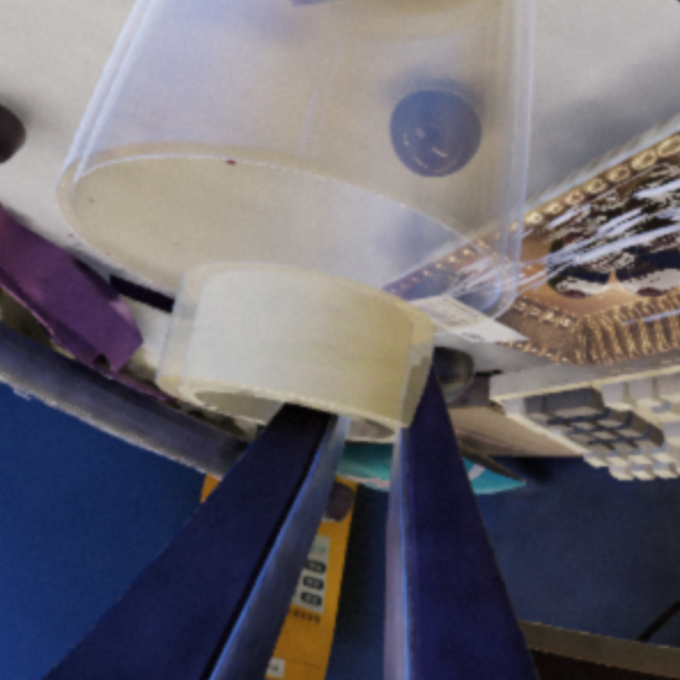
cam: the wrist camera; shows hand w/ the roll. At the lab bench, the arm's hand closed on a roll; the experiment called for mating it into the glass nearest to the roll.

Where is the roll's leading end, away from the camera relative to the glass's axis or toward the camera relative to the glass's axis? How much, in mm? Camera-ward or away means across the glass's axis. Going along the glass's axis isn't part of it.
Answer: Toward, 6 mm
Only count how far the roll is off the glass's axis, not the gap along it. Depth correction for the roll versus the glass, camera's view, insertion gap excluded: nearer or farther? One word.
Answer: farther
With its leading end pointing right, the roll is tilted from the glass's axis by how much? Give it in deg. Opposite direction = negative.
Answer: -1
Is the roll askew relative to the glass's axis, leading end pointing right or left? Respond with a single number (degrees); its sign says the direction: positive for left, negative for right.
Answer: 1
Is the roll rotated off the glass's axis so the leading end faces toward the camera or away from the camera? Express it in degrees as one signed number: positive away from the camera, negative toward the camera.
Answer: -1
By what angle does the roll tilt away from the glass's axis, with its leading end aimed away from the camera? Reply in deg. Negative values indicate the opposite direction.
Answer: -1
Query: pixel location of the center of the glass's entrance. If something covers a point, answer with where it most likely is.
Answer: (280,263)
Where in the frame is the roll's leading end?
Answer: (307,309)
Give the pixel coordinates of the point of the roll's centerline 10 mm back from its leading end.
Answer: (294,370)
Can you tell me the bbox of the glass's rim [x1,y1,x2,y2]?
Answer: [70, 153, 500, 333]
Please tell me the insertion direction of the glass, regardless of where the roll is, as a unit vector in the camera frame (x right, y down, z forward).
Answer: [0.20, -0.92, 0.32]
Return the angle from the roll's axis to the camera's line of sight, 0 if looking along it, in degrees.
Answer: 75°
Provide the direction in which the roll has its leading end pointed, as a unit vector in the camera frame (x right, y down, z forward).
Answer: [0.19, -0.93, 0.30]
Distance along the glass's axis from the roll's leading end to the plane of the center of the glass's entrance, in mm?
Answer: 9 mm
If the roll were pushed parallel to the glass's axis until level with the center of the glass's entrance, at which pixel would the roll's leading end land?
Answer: (318,259)
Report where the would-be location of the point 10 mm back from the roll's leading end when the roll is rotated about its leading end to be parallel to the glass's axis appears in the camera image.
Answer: (294,369)
